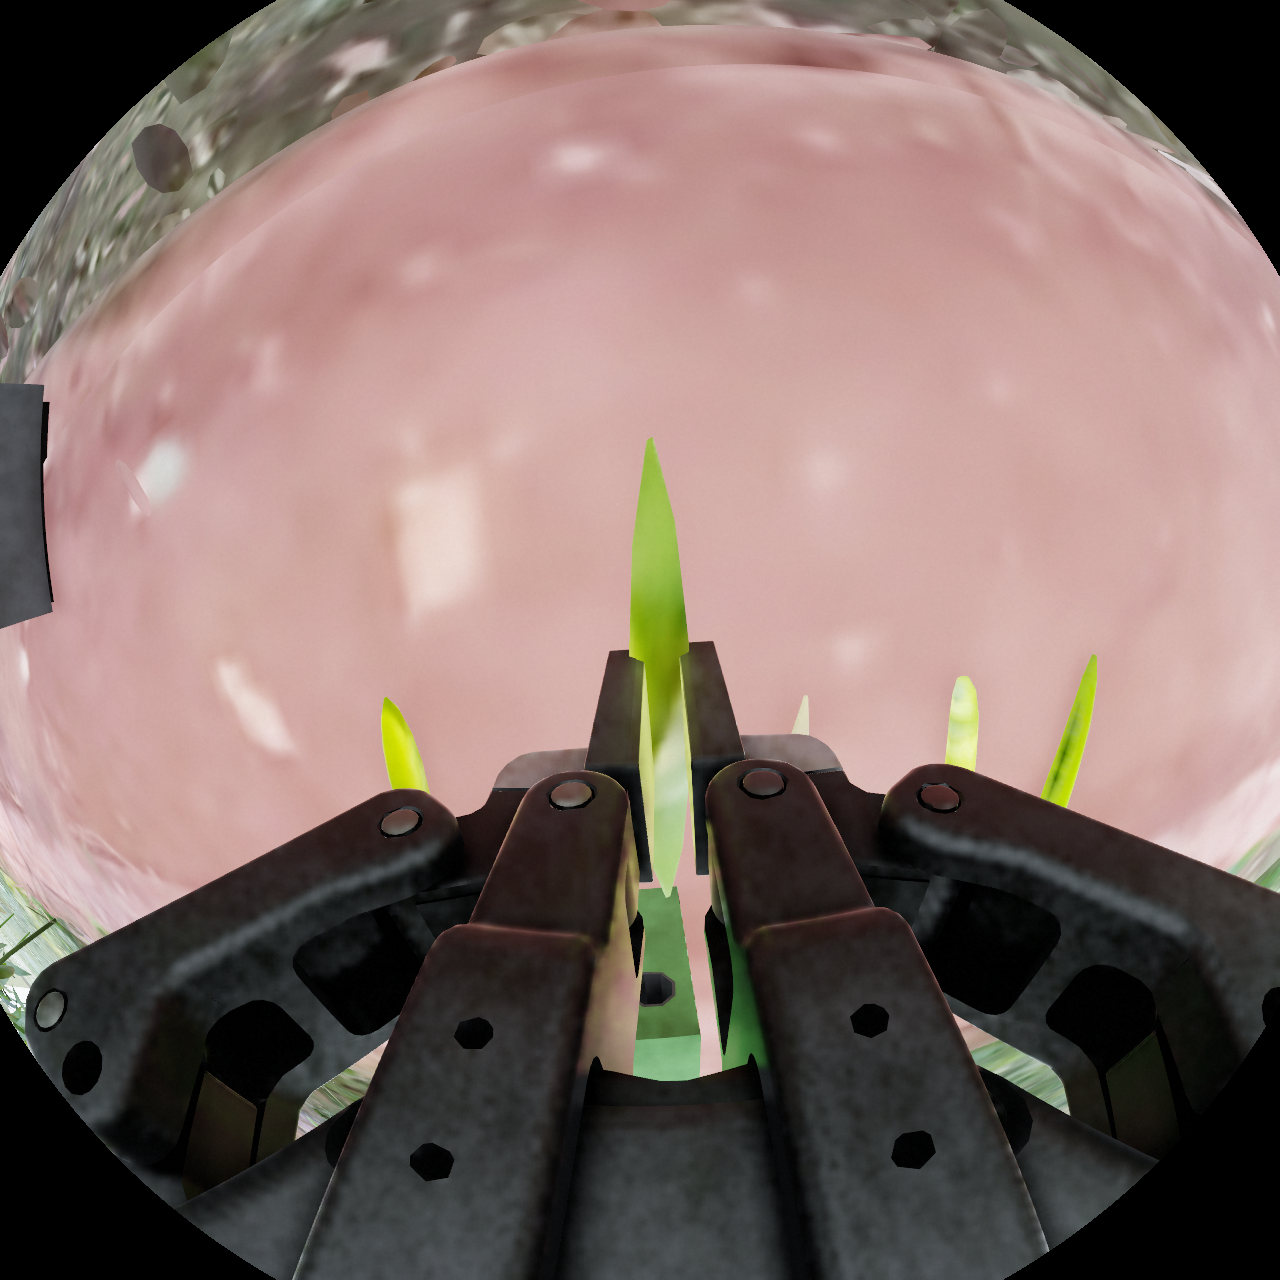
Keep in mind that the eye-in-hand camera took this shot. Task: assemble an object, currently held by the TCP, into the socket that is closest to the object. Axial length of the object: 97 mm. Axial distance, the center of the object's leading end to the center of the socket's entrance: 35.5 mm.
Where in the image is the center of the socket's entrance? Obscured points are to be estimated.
(651, 988)
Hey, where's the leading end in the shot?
(667, 896)
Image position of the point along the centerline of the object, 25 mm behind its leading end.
(664, 812)
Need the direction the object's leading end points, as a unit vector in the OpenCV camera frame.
[0.05, 0.96, 0.28]
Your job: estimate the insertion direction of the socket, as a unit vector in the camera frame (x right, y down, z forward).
[0.07, 0.97, 0.25]
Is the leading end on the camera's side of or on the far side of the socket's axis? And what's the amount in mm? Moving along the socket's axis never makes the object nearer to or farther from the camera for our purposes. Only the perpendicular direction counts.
1.0 mm to the far side
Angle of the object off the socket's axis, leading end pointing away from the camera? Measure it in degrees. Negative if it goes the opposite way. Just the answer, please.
+2
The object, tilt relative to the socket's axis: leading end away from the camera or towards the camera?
Away
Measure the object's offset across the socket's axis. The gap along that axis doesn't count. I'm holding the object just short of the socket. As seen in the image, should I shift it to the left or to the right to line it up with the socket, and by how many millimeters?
To the left, 5.6 mm
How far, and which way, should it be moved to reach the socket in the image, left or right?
5.6 mm left
